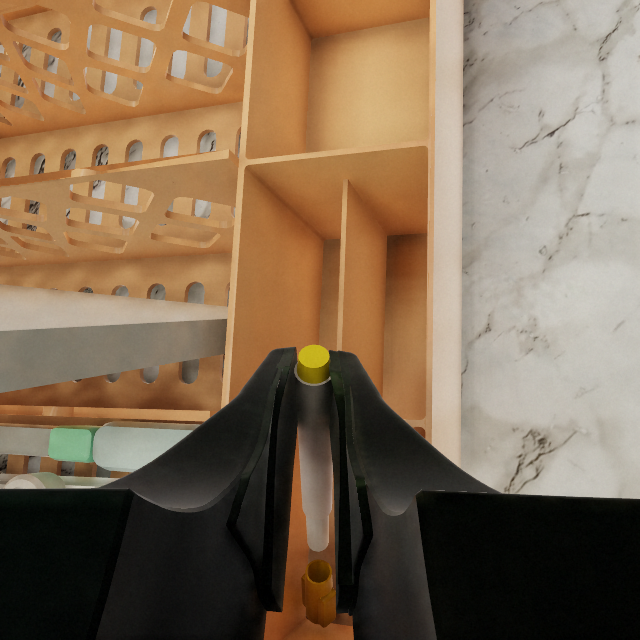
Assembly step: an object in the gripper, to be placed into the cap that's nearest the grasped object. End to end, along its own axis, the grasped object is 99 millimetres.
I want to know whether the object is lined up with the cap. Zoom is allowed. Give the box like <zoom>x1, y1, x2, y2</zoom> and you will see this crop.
<zoom>220, 460, 380, 620</zoom>
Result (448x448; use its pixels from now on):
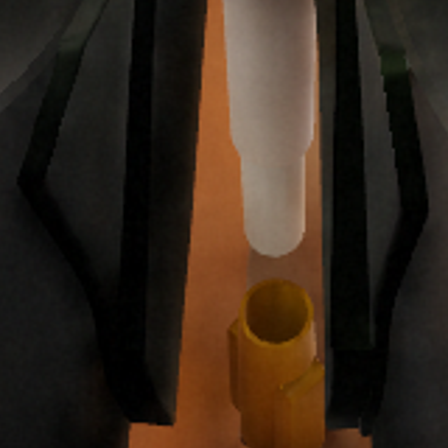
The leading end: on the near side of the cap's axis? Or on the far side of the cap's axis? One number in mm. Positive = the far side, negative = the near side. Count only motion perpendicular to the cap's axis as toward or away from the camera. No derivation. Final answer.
3
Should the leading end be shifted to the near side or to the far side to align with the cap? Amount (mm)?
near side, 3 mm
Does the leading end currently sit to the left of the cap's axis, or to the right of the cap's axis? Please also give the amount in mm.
0 mm
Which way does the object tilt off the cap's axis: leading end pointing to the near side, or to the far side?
far side
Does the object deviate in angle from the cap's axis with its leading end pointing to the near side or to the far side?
far side
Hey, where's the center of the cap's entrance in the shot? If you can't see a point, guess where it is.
(276, 313)
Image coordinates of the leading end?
(274, 226)
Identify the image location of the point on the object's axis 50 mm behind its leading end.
(270, 19)
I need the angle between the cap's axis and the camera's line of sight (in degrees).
30°
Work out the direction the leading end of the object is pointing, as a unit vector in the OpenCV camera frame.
[0.01, 0.71, 0.71]
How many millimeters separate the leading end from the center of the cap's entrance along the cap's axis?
14 mm
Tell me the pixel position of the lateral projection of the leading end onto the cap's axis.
(275, 250)
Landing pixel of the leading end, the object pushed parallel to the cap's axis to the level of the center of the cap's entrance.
(274, 289)
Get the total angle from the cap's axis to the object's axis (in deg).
9°
